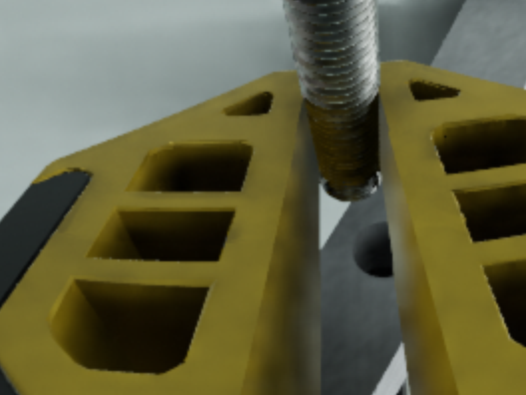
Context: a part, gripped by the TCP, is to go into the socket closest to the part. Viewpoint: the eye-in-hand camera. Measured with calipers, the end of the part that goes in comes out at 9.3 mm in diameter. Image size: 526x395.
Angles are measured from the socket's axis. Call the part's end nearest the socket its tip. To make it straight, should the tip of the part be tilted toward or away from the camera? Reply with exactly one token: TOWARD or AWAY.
TOWARD
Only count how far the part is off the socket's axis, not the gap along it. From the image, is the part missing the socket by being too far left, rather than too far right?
Yes
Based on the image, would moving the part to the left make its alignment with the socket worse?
Yes
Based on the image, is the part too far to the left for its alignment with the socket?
Yes
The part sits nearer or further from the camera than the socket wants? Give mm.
Further, 5 mm.
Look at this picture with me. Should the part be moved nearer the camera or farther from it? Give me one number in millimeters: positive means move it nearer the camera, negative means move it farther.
+5 mm
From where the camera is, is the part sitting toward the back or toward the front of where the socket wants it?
back
